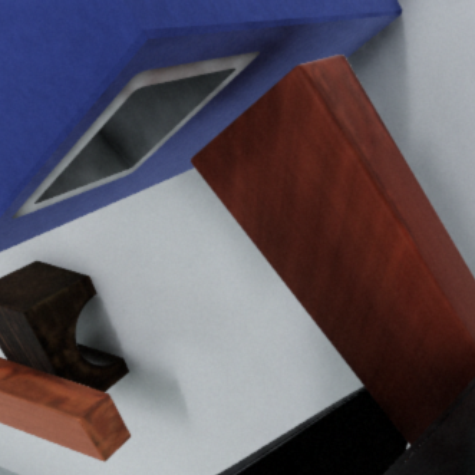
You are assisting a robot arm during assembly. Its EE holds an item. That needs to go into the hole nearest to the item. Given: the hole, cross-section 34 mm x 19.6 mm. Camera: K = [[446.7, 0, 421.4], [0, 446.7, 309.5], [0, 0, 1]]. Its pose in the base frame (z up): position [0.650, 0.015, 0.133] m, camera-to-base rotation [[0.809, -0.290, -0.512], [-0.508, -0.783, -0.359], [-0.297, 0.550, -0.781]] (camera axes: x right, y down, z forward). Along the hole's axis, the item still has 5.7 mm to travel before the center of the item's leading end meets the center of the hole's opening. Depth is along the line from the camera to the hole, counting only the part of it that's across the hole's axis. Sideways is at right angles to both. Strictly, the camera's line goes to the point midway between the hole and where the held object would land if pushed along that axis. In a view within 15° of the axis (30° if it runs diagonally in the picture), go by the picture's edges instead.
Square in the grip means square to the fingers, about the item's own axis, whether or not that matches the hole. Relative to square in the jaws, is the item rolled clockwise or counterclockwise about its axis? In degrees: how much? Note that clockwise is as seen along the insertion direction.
Counterclockwise, 1.4°
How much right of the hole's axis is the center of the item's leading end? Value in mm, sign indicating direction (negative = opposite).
19.4
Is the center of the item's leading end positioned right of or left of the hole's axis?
Right
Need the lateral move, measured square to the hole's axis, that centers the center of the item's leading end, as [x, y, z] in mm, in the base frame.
[-14.3, 0.0, 13.1]
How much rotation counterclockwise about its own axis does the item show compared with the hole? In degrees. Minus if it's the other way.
1.2
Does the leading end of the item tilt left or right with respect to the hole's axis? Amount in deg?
Left, 0.3°
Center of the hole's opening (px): [133, 137]
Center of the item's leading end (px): [263, 107]
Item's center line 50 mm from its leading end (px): [418, 335]
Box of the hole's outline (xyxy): [32, 67, 238, 205]
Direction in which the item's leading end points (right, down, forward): [-0.51, -0.78, -0.36]
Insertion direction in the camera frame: [-0.51, -0.78, -0.36]
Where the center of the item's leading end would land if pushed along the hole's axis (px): [240, 74]
